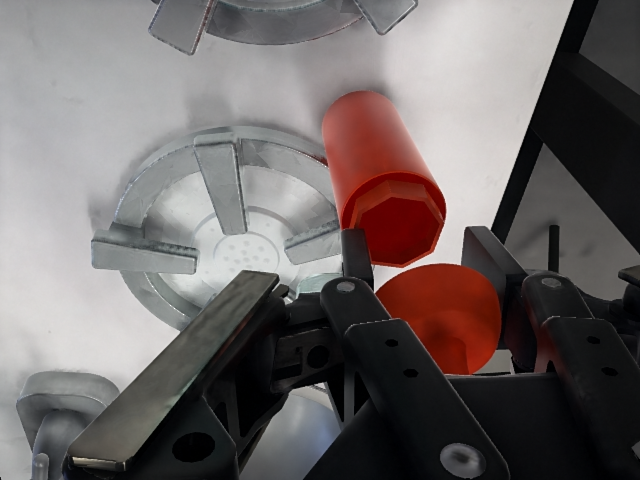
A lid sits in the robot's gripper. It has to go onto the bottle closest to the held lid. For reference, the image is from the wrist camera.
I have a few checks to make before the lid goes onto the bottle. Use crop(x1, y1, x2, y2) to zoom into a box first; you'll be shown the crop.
crop(260, 140, 530, 410)
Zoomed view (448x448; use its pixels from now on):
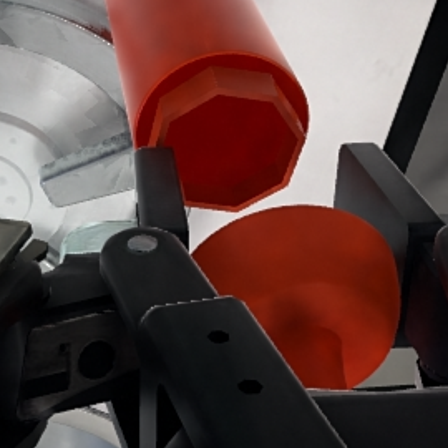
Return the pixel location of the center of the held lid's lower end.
(283, 287)
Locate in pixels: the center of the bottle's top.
(227, 153)
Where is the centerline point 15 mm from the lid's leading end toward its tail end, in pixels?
(303, 360)
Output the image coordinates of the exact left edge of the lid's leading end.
(176, 312)
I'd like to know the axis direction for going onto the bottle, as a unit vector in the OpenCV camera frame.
[-0.03, -0.59, 0.81]
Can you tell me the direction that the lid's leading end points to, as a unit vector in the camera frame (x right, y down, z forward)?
[-0.03, -0.60, 0.80]
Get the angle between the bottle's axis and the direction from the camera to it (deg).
36.8°
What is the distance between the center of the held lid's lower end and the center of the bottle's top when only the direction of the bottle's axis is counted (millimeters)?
32 mm
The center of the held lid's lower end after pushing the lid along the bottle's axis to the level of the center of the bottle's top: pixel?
(249, 168)
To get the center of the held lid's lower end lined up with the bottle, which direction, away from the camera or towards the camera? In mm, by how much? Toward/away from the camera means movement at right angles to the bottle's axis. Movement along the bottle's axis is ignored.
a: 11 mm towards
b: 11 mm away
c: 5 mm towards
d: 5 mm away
c
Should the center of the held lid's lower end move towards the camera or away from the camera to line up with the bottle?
towards
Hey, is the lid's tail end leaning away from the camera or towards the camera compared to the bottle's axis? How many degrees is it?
away, 0.8°
